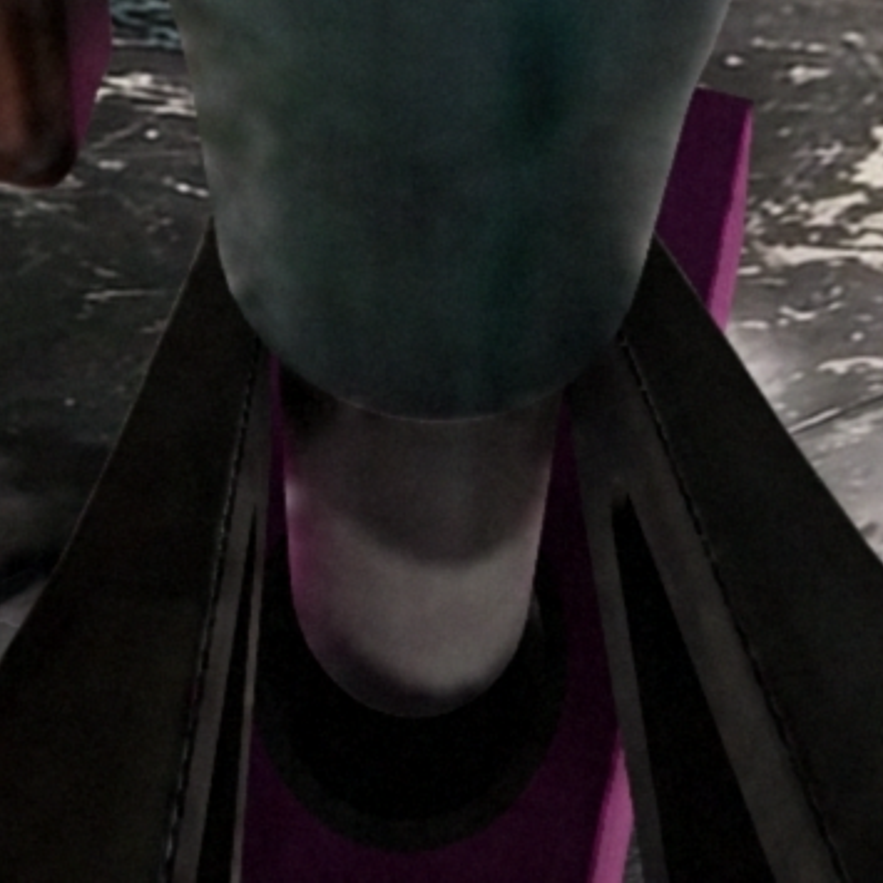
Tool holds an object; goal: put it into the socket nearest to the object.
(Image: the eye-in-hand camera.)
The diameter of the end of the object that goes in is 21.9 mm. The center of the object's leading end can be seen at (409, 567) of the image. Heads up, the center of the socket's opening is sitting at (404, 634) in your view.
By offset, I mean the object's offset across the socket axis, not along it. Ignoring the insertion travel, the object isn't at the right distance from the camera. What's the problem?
It's too far from the camera.
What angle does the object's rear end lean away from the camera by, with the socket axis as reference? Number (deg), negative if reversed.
-3
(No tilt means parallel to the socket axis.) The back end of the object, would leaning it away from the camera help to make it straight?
Yes
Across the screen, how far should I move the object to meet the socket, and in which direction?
2 mm to the left
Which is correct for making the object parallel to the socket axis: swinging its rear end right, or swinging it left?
Left
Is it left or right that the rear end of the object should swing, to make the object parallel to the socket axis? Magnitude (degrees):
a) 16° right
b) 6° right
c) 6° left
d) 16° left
c
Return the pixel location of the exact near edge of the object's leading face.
(435, 718)
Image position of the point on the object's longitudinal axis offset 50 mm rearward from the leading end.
(423, 223)
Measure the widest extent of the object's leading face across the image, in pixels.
280 px
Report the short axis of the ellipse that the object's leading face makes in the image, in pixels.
237 px
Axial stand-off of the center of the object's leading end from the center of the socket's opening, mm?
3 mm
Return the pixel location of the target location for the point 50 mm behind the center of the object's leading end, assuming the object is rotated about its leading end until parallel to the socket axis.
(349, 202)
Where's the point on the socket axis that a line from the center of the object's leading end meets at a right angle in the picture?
(400, 614)
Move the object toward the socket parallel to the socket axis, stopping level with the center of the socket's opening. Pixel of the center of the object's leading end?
(412, 587)
